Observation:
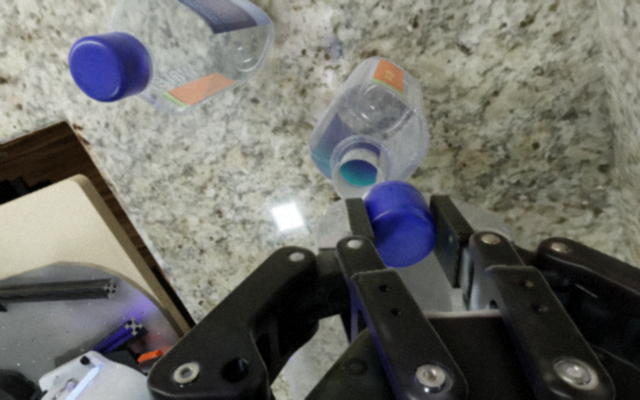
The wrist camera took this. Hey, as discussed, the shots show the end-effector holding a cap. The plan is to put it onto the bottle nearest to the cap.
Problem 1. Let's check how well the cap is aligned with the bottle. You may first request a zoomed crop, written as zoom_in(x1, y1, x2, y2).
zoom_in(260, 120, 470, 330)
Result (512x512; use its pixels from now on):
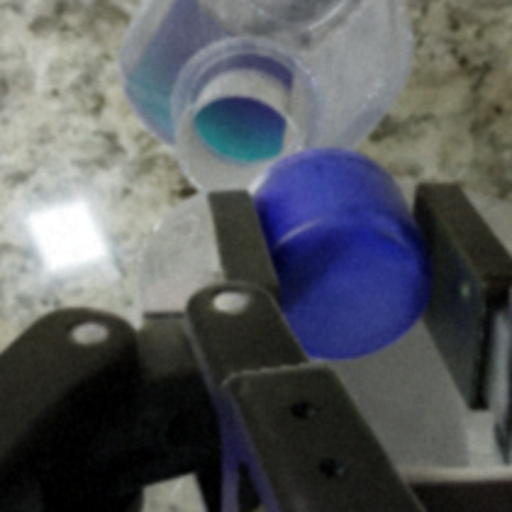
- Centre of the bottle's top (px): (238, 148)
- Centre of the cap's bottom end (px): (319, 223)
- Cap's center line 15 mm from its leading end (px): (335, 267)
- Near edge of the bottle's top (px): (246, 87)
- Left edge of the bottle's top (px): (174, 138)
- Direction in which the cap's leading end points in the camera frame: [-0.02, -0.47, 0.88]
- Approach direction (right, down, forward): [0.19, -0.45, 0.88]
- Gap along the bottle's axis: 15 mm
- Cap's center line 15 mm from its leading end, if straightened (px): (317, 265)
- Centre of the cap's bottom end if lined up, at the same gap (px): (230, 180)
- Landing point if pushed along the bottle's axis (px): (322, 187)
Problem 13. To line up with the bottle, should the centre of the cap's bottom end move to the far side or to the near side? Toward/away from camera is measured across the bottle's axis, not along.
Near side
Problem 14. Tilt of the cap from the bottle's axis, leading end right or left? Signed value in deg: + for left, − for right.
12
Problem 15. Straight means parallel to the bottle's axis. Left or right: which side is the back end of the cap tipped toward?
Right
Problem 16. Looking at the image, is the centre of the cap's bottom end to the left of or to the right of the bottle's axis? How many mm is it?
Right, 17 mm
